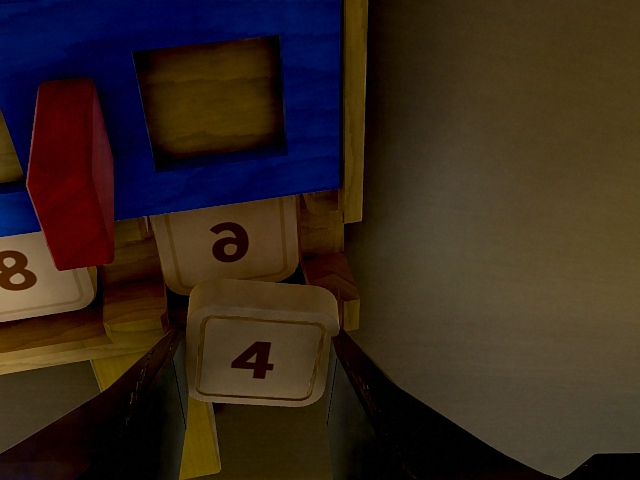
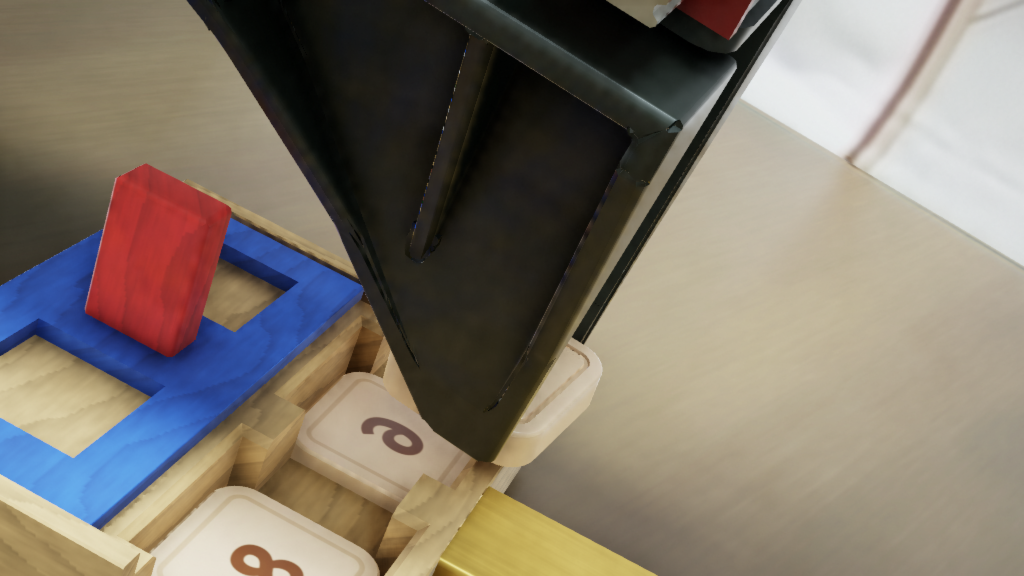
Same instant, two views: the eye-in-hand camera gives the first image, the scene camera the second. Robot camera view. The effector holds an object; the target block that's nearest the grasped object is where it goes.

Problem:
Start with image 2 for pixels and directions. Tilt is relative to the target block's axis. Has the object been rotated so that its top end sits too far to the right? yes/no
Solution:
no
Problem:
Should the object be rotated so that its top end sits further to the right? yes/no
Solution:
yes
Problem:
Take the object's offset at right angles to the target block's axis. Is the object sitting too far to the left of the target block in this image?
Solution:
No
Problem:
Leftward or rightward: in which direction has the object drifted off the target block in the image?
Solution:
Rightward
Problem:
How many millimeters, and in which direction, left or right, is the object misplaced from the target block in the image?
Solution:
11.8 mm, right
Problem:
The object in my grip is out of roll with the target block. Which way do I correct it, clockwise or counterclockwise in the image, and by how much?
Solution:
Counterclockwise, by 11°.
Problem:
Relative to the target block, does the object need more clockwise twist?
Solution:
No.
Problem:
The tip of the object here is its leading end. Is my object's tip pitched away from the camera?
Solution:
Yes.
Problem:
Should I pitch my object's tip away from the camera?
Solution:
No.
